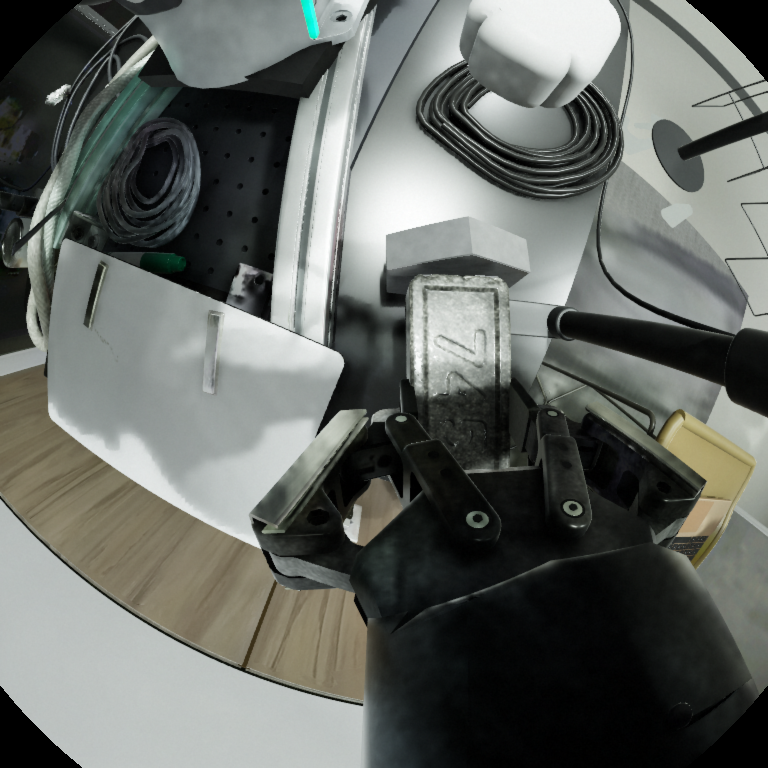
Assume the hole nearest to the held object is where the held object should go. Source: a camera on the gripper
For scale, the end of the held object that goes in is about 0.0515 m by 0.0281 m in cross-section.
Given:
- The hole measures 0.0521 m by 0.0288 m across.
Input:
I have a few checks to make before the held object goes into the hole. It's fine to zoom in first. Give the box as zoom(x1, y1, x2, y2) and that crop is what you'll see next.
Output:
zoom(280, 160, 610, 490)
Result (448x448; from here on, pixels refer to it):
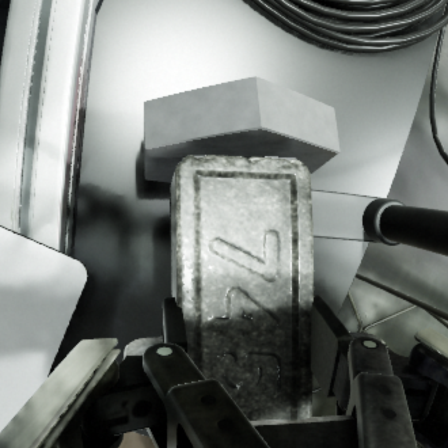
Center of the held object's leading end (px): (236, 163)
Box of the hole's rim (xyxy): [177, 155, 299, 175]
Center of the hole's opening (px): (236, 165)
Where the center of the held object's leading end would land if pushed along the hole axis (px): (234, 143)
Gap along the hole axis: 8.3 mm
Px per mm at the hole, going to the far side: 0.6
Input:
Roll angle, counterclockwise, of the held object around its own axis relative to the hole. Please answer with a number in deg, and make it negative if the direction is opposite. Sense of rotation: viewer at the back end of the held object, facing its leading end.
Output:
0
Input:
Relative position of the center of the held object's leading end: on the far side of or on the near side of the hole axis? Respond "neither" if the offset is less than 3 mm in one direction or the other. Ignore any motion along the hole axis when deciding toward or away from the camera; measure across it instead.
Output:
Near side
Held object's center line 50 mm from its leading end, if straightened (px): (242, 292)
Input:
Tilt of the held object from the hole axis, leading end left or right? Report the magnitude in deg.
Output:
Right, 1 deg
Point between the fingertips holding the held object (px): (241, 315)
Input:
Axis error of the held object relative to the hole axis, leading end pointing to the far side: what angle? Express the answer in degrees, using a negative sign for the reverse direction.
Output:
0
